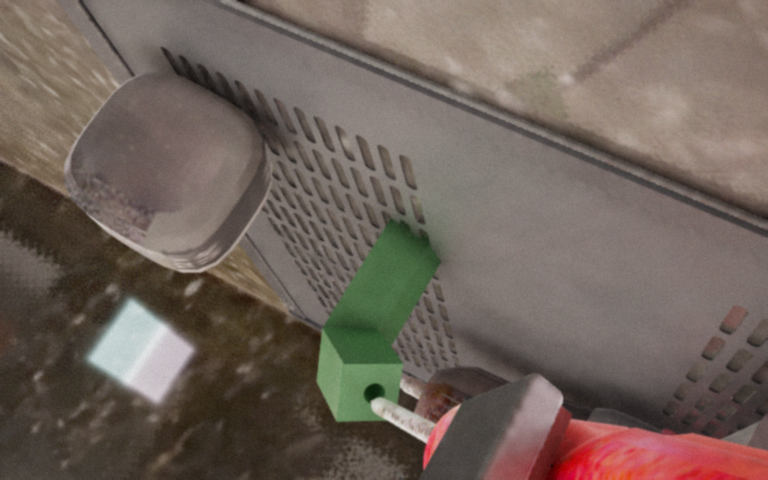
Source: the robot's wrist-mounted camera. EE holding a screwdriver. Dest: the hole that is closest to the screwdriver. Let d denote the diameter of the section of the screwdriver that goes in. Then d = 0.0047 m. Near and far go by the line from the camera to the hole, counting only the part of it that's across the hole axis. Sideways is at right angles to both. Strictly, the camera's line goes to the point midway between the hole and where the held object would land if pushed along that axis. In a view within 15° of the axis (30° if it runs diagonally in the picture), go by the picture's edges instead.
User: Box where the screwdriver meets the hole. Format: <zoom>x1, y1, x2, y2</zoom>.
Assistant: <zoom>310, 350, 430, 470</zoom>
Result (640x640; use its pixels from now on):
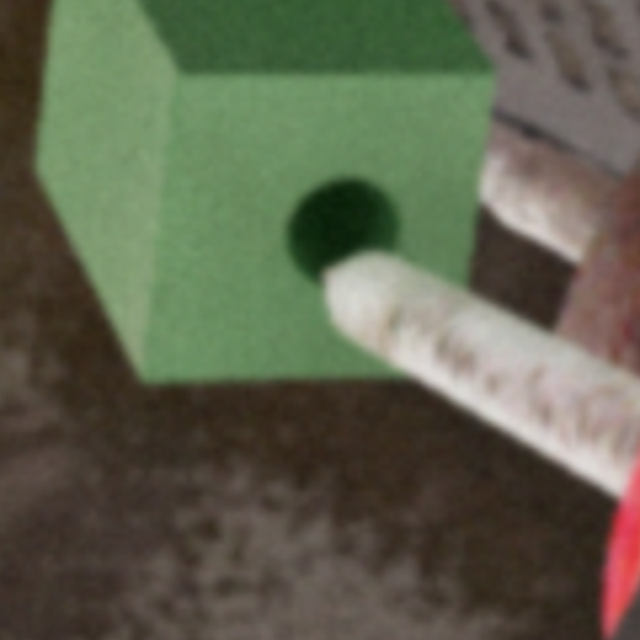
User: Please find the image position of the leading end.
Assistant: (334, 277)
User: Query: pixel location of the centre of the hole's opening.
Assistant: (343, 232)
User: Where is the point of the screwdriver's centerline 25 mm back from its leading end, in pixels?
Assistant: (448, 340)
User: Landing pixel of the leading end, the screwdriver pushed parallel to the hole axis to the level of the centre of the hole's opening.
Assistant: (324, 261)
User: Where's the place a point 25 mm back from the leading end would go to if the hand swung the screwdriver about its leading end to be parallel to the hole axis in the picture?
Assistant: (472, 501)
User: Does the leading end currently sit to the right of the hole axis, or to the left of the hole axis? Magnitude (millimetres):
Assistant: 2 mm left
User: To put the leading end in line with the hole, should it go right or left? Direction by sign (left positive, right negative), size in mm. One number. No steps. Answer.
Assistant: -2
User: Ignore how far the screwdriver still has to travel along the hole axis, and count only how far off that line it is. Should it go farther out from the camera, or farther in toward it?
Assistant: Farther in toward the camera, 1 mm.
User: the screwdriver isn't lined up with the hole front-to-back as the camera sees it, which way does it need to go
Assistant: forward, toward the camera
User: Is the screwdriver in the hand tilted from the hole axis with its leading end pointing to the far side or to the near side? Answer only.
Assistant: Far side
